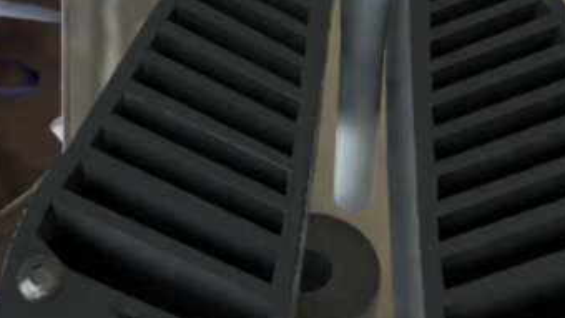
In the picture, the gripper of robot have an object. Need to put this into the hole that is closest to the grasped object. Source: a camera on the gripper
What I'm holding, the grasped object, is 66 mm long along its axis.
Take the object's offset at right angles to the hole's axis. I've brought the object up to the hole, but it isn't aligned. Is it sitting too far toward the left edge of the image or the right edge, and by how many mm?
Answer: The right edge, 4.9 mm
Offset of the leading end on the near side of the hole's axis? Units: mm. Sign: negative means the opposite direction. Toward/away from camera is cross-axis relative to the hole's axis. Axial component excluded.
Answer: -8.4
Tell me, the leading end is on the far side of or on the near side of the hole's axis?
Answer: Far side
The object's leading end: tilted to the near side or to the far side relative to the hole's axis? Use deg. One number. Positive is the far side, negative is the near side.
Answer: -3
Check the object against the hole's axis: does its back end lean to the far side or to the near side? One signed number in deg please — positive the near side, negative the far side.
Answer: -3
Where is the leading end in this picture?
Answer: (353, 197)
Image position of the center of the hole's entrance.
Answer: (306, 270)
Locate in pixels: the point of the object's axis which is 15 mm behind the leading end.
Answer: (359, 100)
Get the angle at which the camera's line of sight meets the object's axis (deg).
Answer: 43°
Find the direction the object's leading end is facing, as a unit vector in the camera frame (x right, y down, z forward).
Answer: [-0.06, 0.75, 0.66]
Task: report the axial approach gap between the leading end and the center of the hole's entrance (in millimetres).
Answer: 2.6 mm
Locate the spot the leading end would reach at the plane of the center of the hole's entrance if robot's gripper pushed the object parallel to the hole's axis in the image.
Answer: (352, 212)
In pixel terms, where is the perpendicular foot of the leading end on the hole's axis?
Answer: (306, 256)
